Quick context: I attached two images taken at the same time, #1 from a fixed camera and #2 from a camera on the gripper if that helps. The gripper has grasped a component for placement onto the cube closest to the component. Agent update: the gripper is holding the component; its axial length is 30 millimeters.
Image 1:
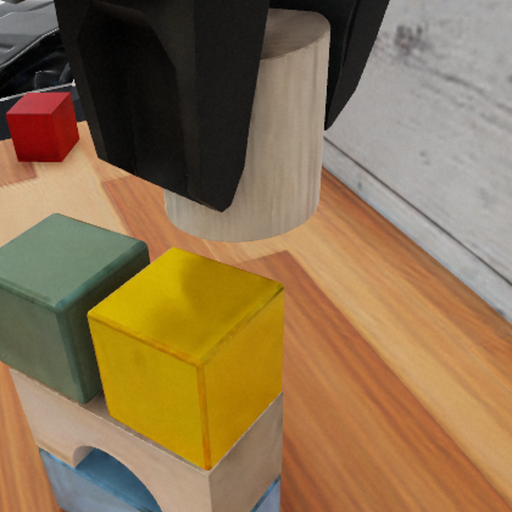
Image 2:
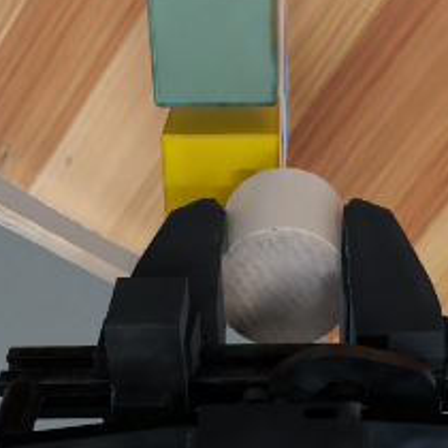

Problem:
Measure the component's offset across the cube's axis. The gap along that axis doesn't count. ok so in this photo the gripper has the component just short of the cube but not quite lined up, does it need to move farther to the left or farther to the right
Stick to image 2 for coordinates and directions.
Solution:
farther to the left
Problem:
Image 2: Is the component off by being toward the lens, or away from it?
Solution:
Away from the lens, 0.8 mm.
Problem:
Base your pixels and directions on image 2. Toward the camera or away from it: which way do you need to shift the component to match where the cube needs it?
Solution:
Toward
